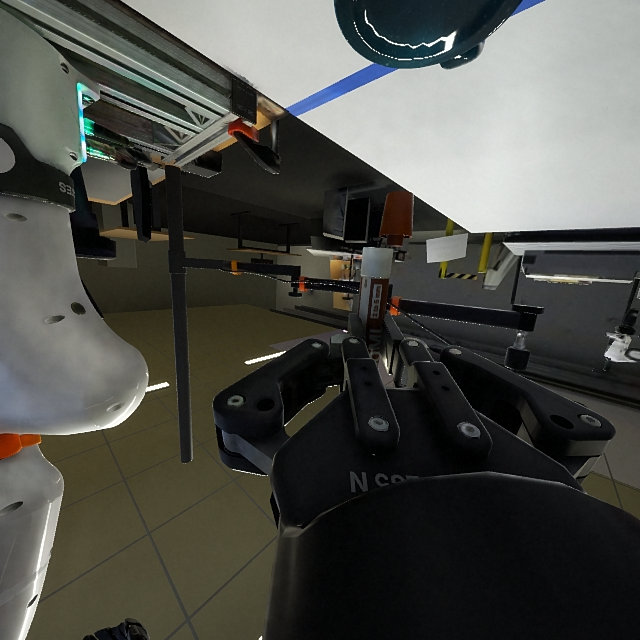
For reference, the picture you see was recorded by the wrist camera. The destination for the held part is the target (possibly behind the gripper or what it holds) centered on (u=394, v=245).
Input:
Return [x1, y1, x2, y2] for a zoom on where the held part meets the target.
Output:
[320, 230, 420, 330]
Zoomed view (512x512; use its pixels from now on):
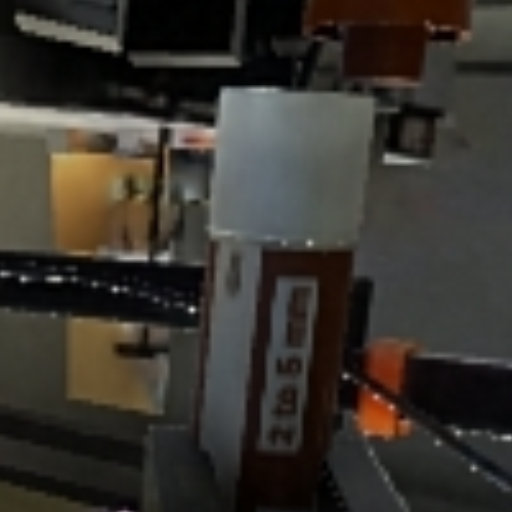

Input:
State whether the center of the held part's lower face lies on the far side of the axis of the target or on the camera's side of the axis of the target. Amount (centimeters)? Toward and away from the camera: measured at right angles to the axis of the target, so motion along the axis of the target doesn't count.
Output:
Can't tell exactly from this view: probably between 0.60 cm to the camera's side and 1.70 cm to the far side. A closer look or another angle would help.

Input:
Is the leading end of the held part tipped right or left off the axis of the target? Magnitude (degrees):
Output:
0°

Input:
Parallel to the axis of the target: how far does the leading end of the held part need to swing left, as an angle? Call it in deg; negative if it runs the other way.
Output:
0

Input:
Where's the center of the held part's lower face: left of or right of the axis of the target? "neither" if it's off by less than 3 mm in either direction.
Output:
left

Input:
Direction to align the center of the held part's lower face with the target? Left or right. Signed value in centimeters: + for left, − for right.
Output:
-0.90
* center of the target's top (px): (379, 81)
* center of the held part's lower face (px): (297, 91)
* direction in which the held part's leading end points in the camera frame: [0.05, -0.96, -0.27]
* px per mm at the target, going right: 9.0
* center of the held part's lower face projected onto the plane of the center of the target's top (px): (299, 78)
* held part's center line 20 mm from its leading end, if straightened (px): (279, 264)
